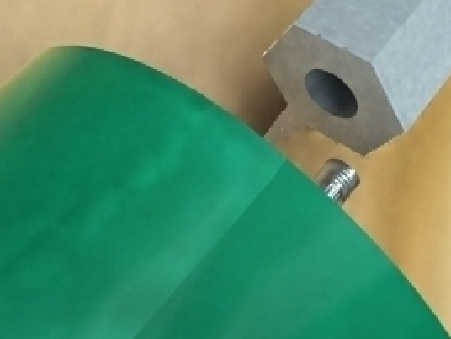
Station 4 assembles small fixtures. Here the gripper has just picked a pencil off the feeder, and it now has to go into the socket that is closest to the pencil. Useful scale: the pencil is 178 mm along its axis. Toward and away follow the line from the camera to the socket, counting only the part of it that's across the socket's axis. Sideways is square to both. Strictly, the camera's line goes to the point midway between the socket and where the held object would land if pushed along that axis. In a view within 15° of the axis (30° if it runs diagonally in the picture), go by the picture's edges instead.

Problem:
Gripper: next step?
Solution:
Shift the pencil 11 mm left and 7 mm closer to the camera. Then guide it straight in.
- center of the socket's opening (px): (330, 93)
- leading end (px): (342, 173)
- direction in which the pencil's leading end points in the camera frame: [0.56, -0.65, 0.51]

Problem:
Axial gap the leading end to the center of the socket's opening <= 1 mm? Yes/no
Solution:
no
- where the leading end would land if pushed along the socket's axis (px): (363, 146)
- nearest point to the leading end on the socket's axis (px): (308, 120)
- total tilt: 1°
